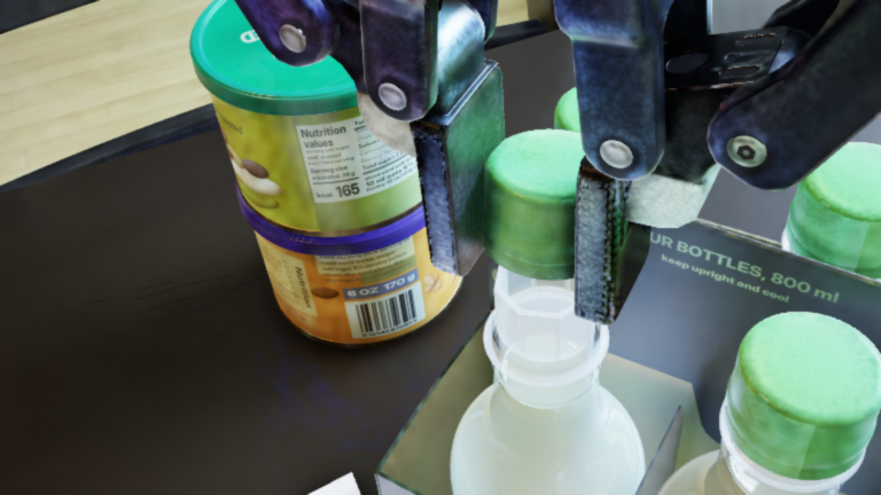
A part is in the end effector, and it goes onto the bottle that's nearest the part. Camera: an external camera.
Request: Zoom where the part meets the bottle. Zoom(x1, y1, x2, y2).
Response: zoom(380, 80, 640, 340)
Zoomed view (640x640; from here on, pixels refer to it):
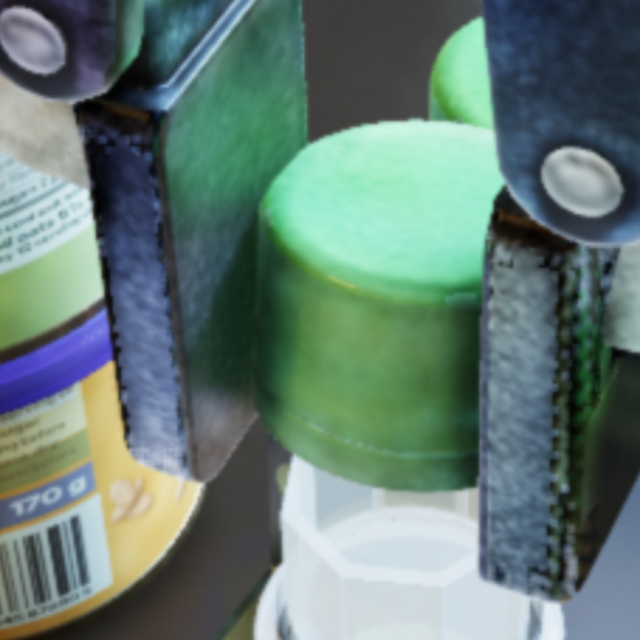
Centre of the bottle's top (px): (407, 490)
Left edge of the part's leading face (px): (250, 381)
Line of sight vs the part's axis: 52°
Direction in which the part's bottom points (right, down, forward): [0.02, 0.78, 0.62]
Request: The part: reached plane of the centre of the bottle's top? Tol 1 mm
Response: No
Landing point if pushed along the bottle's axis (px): (414, 461)
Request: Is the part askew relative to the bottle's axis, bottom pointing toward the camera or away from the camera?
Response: Toward
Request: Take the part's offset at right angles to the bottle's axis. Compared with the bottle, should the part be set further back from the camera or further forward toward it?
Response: Further forward
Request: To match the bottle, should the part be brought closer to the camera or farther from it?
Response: Closer
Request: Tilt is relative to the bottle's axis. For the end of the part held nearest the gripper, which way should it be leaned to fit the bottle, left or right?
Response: left
